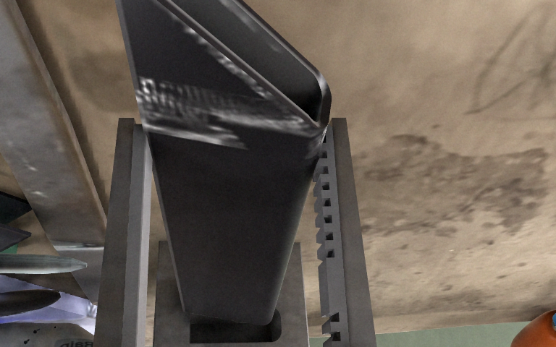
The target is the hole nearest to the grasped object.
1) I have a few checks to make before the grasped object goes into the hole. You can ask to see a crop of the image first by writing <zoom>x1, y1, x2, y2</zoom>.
<zoom>100, 87, 360, 347</zoom>
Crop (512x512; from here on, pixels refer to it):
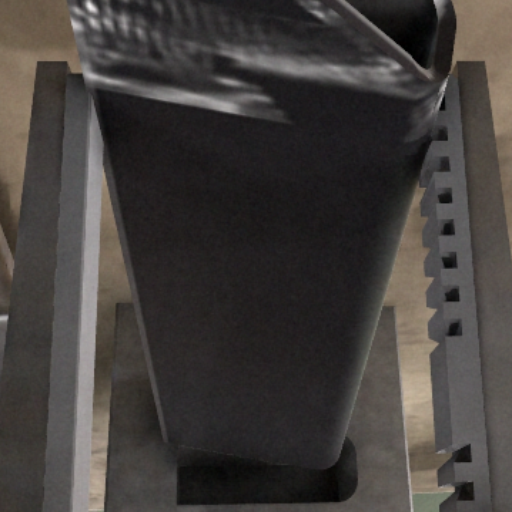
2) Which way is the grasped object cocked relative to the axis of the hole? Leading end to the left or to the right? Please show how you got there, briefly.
Leading end at (257, 425)
50 mm back along its center line: (260, 351)
If it were straight, that would be at (278, 350)
The difference has a component of 17.4 px to the left
At about 4.93 px/mm, that's 17.4 / 4.93 = 3.5 mm
Its tail end leans asin(3.5 / 50) = 4° that way, so its leading end points to the right
Answer: Right
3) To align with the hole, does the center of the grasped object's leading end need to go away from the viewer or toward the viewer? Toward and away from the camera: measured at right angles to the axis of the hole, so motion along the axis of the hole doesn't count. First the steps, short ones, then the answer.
Leading end at (257, 425), hole at (268, 467)
Gap along the axis ≈ 2.5 mm
Pushed straight in, it lands at (256, 428)
Its miss has a component of 33.2 px away from the viewer
Scale that way ≈ 4.07 px/mm
Offset = 33.2 / 4.07 = 8.2 mm
Answer: Toward
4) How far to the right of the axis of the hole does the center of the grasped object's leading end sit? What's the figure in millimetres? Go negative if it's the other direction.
-5.8
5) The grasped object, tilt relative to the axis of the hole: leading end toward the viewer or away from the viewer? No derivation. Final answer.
Away
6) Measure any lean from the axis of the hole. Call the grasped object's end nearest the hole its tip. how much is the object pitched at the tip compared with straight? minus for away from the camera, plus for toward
-2°
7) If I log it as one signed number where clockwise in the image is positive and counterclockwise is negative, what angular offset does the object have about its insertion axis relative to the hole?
12°
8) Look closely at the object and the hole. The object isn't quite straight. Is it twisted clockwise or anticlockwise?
clockwise
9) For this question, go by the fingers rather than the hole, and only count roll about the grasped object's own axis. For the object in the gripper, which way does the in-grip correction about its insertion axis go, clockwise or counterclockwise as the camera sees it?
counterclockwise
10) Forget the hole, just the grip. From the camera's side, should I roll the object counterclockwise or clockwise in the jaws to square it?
counterclockwise
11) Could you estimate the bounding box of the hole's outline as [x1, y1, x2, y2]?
[176, 432, 359, 505]
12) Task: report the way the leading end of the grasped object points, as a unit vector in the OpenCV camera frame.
[-0.09, 0.51, 0.86]
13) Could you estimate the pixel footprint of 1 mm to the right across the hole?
4.1
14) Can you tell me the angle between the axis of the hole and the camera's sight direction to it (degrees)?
16
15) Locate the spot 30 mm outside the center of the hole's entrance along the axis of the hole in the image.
(282, 430)
